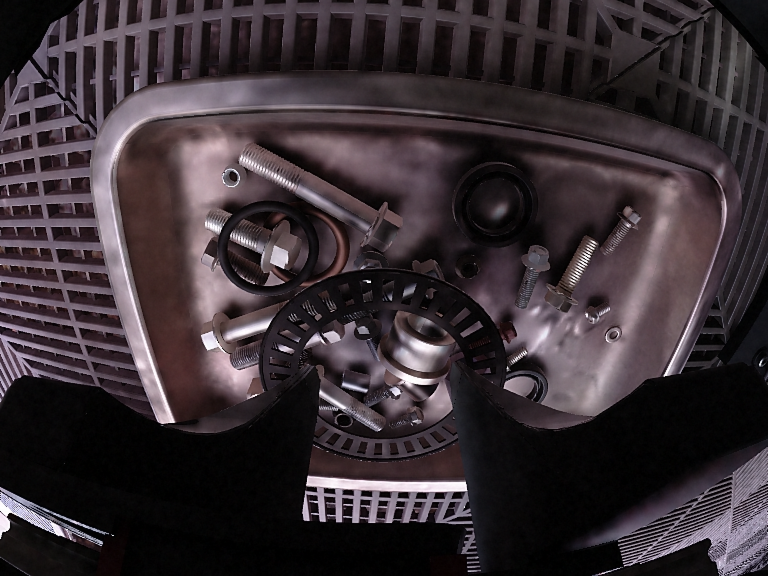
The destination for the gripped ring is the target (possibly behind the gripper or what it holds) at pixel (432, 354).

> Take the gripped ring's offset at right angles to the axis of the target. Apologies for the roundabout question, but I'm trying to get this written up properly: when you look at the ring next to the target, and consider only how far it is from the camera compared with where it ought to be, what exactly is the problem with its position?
It's too far from the camera
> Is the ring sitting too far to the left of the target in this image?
Yes
